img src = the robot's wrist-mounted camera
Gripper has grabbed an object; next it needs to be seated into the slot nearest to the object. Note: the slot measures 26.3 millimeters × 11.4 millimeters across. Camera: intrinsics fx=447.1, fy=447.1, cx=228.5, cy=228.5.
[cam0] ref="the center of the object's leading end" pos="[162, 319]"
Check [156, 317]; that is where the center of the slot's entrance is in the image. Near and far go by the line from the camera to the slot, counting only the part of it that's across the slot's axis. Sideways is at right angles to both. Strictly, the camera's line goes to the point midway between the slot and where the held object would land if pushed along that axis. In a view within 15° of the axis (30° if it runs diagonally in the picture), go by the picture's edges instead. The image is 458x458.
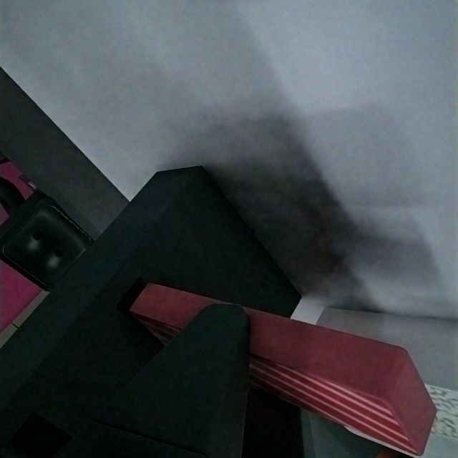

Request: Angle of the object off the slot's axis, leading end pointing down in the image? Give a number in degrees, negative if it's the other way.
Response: -0.6
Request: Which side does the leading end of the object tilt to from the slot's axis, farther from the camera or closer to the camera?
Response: closer
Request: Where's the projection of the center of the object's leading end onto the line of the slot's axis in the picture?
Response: [162, 319]
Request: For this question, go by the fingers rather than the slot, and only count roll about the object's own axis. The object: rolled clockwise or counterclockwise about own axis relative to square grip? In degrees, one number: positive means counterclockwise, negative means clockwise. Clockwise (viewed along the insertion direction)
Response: -1.1
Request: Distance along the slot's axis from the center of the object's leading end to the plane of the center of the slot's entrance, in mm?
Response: 3.4 mm
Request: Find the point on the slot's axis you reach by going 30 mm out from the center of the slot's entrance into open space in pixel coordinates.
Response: [219, 338]
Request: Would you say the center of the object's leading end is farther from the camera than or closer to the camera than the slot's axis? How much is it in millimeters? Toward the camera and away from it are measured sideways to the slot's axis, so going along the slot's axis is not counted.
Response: 0.1 mm closer
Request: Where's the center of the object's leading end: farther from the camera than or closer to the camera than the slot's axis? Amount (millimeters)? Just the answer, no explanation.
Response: 0.1 mm closer
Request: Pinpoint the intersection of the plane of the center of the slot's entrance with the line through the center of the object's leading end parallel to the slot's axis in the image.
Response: [155, 317]
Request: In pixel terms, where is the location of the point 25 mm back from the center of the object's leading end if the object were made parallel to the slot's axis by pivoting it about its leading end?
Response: [214, 336]
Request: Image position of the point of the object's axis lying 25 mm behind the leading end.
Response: [221, 339]
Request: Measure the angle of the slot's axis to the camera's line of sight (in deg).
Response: 33.7
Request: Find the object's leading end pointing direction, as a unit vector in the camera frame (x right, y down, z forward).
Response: [-0.72, -0.07, 0.69]
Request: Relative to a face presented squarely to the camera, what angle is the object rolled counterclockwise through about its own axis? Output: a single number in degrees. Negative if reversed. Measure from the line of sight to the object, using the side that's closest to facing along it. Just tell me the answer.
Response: -19.2
